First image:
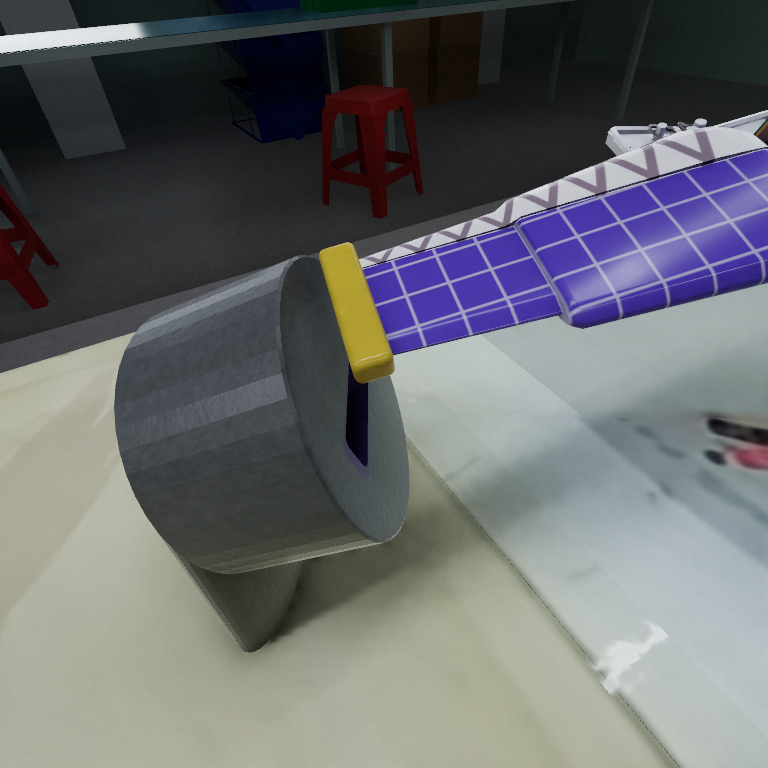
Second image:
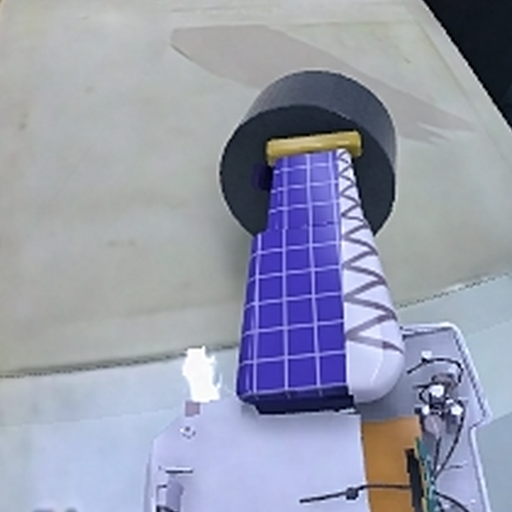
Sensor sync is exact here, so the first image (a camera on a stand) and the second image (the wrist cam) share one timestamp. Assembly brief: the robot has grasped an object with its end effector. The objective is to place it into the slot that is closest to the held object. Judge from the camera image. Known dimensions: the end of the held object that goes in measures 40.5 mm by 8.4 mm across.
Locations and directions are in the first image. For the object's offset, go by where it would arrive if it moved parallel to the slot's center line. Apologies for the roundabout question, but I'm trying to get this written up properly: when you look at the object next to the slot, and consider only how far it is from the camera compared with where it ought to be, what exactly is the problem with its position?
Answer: It's too close to the camera
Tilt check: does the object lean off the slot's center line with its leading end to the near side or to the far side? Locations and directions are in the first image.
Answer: near side
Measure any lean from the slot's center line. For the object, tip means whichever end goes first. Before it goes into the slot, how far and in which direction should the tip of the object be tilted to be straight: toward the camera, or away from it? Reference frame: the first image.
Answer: 17° away from the camera
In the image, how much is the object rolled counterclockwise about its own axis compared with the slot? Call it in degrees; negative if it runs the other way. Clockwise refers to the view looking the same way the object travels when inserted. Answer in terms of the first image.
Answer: 15
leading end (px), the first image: (335, 314)
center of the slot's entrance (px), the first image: (358, 393)
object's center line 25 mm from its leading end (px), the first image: (430, 285)
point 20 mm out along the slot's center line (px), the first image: (421, 373)
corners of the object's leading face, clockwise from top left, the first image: (316, 248), (323, 270), (357, 388), (351, 370)
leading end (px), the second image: (313, 141)
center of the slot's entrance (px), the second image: (305, 187)
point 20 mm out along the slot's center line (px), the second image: (298, 210)
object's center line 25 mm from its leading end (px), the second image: (315, 181)
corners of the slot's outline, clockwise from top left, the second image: (260, 164), (355, 185), (349, 209), (257, 188)
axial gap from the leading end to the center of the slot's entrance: 7.4 mm
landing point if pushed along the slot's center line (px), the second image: (315, 134)
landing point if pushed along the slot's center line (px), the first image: (309, 323)
